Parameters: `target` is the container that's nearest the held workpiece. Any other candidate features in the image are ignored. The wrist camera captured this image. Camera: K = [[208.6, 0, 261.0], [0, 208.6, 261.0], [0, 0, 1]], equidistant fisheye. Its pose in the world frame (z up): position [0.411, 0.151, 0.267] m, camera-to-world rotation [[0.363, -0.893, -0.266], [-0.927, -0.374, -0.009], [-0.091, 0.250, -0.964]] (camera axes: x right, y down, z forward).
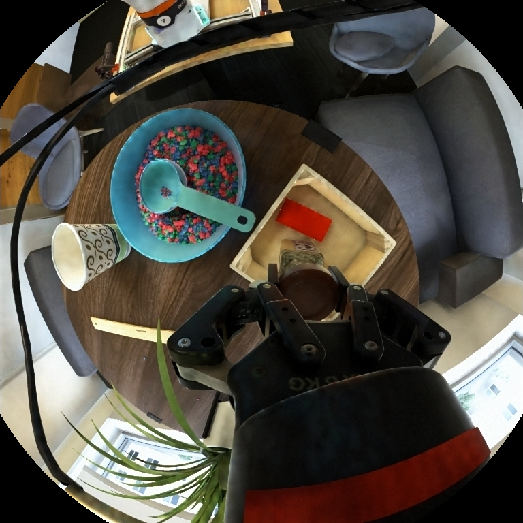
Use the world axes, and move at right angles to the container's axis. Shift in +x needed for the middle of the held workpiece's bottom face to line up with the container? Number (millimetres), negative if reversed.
-1.9

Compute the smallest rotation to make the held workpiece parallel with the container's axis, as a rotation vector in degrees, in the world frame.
[-4, 5, 0]

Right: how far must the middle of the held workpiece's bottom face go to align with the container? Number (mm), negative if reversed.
-0.5

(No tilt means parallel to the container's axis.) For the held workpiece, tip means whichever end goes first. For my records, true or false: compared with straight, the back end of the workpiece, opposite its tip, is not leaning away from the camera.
False

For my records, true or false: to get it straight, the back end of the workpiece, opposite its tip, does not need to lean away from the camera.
True

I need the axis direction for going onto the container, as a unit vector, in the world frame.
[0.00, 0.00, -1.00]

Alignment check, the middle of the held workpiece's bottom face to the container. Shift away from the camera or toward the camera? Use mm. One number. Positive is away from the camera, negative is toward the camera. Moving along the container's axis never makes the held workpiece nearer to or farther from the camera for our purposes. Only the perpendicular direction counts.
2.0

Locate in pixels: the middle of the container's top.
(302, 283)

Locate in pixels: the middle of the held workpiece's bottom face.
(305, 291)

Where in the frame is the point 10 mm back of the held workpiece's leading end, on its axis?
(307, 298)

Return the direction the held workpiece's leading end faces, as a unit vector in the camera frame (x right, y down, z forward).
[0.06, -0.36, 0.93]

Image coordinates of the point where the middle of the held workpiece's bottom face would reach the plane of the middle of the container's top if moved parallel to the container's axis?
(302, 281)

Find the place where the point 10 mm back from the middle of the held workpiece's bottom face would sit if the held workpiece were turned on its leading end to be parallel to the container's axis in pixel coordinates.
(307, 297)

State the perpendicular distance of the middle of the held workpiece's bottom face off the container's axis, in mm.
2.0 mm
